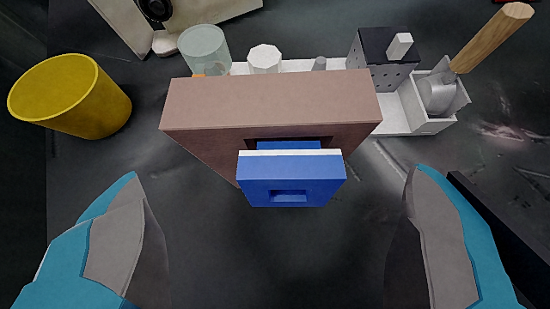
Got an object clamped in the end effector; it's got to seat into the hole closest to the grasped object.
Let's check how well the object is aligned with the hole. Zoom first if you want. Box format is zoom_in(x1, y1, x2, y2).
zoom_in(150, 60, 390, 300)
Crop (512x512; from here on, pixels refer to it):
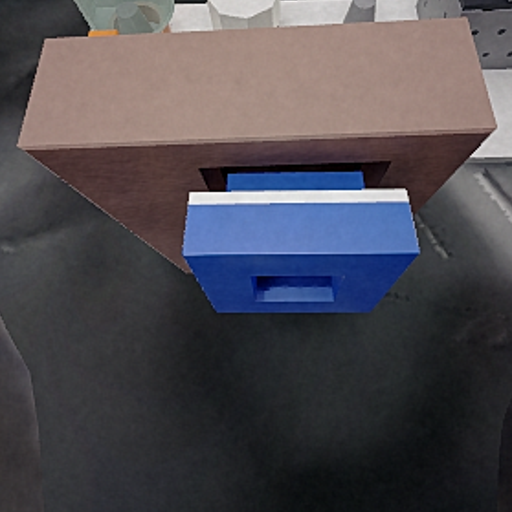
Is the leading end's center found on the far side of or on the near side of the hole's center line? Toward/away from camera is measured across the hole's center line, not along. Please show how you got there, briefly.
Leading end at [292, 205], hole at [292, 200]
Gap along the axis ≈ 4.3 mm
Pushed straight in, it lands at [292, 190]
Its miss has a component of 9.8 px to the near side
Scale that way ≈ 1.35 px/mm
Offset = 9.8 / 1.35 = 7.3 mm
Answer: Near side
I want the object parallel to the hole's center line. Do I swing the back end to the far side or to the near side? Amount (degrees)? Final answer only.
Far side, 9 degrees
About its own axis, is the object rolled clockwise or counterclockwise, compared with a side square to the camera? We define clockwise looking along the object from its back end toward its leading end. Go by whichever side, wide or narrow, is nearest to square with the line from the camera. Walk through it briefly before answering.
Across its leading end, its midline runs from [234, 205] to [351, 204]
Square to the camera, that would run from [234, 207] to [351, 202]
So it's rolled about 3° clockwise
Answer: Clockwise
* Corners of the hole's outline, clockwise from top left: [198, 167], [392, 161], [357, 222], [226, 225]
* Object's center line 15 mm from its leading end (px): [294, 257]
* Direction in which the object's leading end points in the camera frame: [0.00, -0.86, 0.50]
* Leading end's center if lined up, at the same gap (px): [293, 214]
